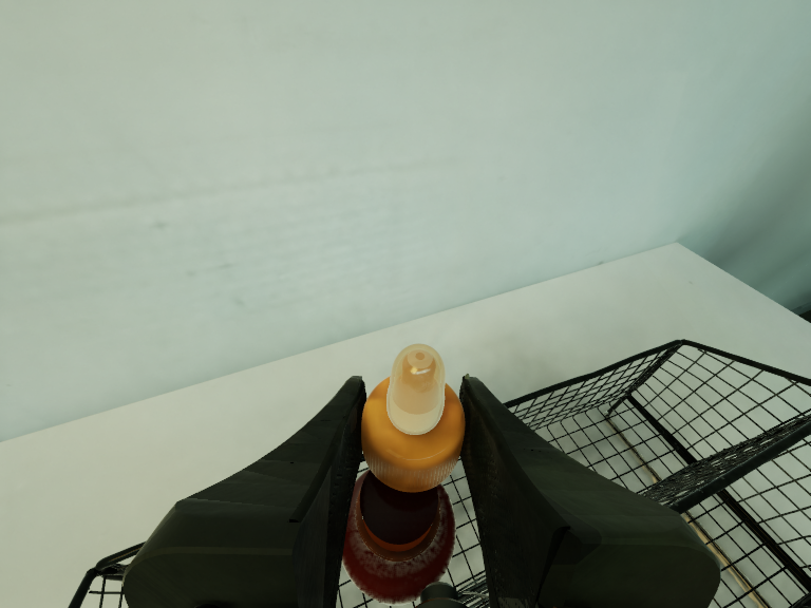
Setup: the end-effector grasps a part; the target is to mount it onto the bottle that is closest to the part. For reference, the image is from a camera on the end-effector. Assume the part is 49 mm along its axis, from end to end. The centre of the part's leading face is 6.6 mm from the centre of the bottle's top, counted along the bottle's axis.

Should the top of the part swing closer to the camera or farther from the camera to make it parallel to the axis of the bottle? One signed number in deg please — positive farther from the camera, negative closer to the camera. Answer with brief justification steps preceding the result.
If it were straight, the part would be seen about 21° from end-on
It's seen about 22° from end-on
Its top leans 22 - 21 = 1° farther from the camera, so its lower end points closer to the camera
Answer: -1
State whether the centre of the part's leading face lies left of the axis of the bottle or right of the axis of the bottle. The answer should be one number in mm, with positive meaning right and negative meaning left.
2.9
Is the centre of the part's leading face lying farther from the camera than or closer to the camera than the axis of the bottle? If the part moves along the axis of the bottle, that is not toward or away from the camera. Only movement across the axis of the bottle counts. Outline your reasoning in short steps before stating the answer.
Lower end at (411, 437), bottle at (399, 495)
Gap along the axis ≈ 6.6 mm
Pushed straight on, it lands at (410, 445)
Its miss has a component of 51.3 px farther from the camera
Scale that way ≈ 3.26 px/mm
Offset = 51.3 / 3.26 = 15.7 mm
Answer: farther
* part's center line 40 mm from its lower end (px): (416, 370)
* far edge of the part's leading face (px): (413, 393)
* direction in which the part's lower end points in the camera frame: [-0.02, 0.70, 0.71]
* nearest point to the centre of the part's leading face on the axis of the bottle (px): (399, 490)
